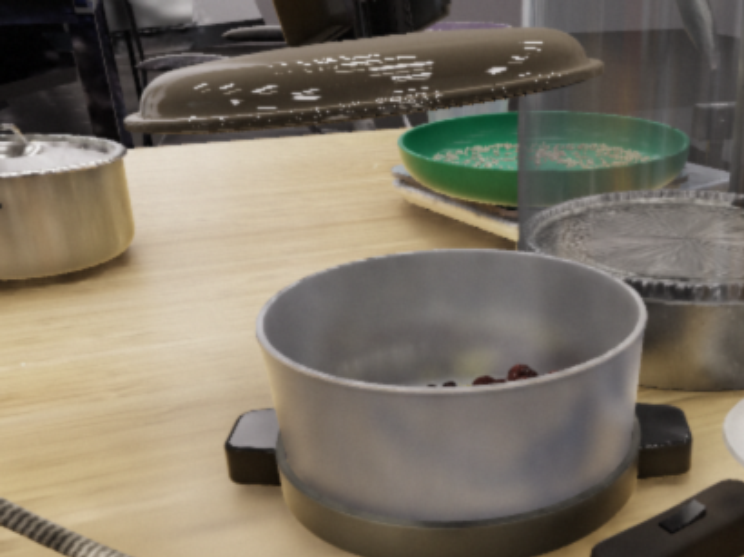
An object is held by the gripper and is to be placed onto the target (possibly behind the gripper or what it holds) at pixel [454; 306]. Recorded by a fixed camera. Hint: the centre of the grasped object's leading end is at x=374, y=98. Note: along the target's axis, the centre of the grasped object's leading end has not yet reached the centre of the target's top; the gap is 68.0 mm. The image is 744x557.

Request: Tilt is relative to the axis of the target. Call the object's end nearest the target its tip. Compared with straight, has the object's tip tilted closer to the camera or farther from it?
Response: Closer to the camera.

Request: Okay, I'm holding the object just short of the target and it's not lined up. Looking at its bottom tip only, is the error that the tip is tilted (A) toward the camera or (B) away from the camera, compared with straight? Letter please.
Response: A

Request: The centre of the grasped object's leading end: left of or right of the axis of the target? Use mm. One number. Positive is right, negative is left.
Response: -18

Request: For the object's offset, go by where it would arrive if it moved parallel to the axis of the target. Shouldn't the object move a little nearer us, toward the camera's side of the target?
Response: No

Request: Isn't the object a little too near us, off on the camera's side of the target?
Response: Yes

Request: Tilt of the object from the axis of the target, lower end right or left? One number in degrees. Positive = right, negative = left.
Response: +5

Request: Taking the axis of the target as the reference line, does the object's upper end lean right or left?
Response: Left
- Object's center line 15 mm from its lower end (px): x=362, y=37
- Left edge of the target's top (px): x=253, y=317
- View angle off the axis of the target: 69°
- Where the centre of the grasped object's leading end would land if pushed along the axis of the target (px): x=396, y=339
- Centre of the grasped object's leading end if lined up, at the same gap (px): x=441, y=83
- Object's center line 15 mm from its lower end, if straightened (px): x=368, y=37
